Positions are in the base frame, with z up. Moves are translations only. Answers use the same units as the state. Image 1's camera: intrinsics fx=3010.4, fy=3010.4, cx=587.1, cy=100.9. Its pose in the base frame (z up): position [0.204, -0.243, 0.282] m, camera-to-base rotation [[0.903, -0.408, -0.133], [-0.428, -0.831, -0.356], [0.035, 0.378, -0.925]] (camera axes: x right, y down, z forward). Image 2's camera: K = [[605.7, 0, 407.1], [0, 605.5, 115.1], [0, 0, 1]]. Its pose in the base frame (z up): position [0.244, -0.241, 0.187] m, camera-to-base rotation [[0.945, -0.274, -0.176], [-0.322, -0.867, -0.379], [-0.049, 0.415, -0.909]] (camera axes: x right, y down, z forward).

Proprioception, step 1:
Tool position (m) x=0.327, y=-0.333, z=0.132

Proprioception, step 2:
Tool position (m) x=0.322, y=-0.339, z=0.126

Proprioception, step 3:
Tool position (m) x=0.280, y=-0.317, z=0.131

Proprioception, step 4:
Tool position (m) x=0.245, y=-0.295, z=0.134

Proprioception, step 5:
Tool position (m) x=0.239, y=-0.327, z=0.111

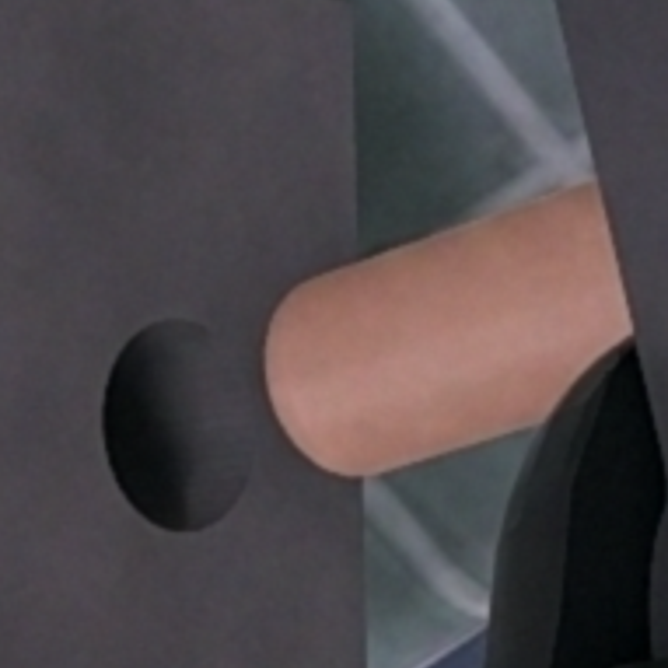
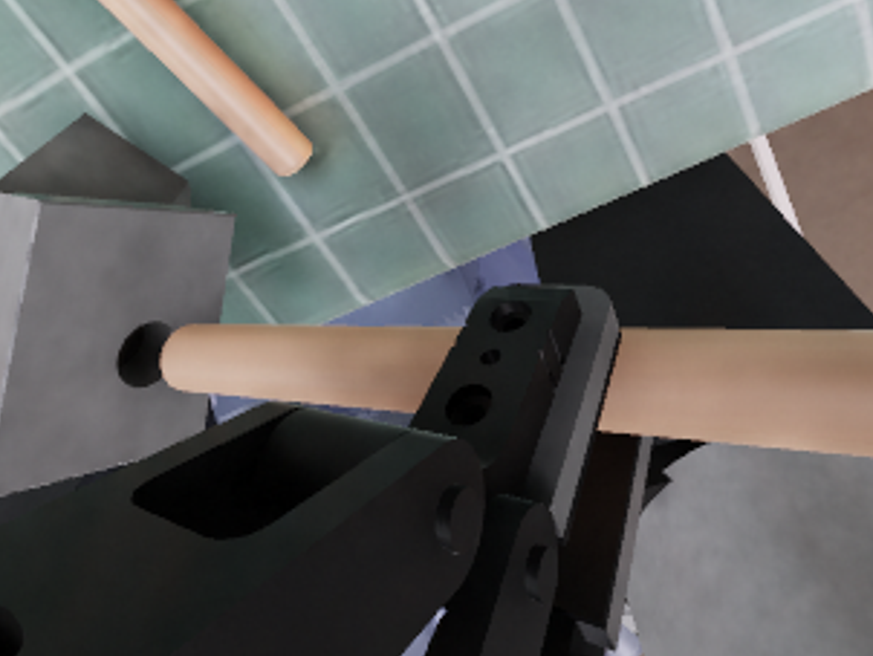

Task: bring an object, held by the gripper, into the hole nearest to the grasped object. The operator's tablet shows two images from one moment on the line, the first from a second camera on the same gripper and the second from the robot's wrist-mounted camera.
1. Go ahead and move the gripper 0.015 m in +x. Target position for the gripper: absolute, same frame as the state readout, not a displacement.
x=0.254, y=-0.327, z=0.111
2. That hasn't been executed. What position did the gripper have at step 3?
x=0.280, y=-0.317, z=0.131
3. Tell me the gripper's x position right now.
0.239
